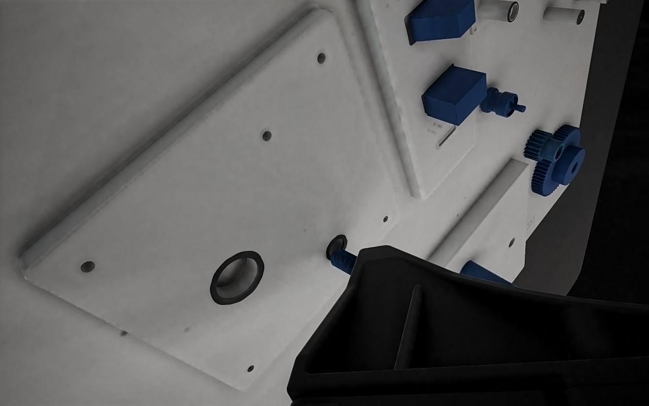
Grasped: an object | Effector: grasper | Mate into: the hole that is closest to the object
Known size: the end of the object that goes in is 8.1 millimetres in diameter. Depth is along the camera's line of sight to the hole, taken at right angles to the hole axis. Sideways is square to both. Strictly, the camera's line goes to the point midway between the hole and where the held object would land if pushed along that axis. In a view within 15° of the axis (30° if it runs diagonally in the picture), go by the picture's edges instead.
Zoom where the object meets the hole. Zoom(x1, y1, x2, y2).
zoom(290, 210, 390, 310)
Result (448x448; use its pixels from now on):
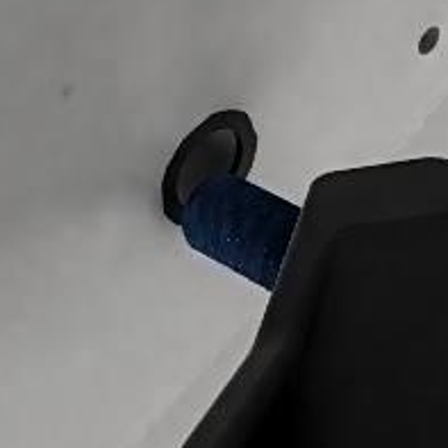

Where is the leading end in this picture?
(214, 212)

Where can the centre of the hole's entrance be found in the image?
(210, 169)

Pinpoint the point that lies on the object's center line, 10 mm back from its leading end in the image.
(279, 244)

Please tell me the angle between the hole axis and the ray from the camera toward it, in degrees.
56

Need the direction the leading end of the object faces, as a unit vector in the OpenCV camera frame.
[-0.57, -0.19, 0.80]

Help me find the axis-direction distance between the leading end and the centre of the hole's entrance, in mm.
3.5

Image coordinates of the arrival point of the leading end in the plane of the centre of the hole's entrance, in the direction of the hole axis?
(190, 194)

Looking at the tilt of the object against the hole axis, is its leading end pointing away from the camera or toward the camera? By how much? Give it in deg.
15 degrees away

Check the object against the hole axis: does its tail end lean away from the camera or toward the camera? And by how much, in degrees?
15 degrees toward

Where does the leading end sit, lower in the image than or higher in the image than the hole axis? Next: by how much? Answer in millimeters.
3.1 mm lower

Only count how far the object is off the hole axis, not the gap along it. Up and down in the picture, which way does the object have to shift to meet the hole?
Up

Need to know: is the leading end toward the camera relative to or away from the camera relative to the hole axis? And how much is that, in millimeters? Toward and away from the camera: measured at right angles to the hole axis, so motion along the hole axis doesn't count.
0.3 mm toward

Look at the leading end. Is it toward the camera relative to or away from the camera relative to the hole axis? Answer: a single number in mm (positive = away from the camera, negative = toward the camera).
-0.3

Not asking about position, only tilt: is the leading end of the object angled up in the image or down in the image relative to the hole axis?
Down

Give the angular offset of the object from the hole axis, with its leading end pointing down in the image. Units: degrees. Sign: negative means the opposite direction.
6
